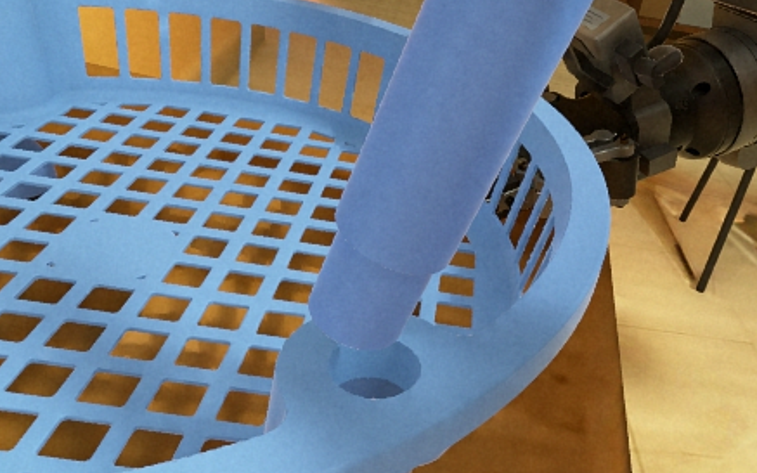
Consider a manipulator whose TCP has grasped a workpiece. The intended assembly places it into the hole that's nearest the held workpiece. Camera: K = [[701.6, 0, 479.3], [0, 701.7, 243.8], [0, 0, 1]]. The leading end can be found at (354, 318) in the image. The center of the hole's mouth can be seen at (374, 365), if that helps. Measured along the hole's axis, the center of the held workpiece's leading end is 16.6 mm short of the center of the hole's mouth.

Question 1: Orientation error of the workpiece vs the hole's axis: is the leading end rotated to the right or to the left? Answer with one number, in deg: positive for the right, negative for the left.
-16

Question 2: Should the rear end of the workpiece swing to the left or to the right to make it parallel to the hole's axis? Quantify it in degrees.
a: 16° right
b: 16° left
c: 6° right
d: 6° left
b

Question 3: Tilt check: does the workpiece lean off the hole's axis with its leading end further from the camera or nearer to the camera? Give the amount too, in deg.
2° further

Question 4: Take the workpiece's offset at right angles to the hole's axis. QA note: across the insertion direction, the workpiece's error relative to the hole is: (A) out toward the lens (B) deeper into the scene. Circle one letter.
A

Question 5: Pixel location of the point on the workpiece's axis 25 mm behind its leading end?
(405, 211)

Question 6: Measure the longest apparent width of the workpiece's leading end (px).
98

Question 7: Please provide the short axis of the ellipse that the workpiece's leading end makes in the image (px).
62

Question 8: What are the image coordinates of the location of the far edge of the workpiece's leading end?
(358, 288)

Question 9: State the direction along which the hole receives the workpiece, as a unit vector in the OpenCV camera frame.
[-0.17, 0.84, 0.52]

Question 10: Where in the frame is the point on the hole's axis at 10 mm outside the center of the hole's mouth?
(379, 327)

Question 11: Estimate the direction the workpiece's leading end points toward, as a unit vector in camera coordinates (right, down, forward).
[-0.43, 0.76, 0.48]

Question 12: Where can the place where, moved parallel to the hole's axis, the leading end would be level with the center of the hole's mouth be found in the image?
(347, 384)

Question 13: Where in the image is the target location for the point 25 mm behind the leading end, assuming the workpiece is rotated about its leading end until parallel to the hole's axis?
(364, 199)
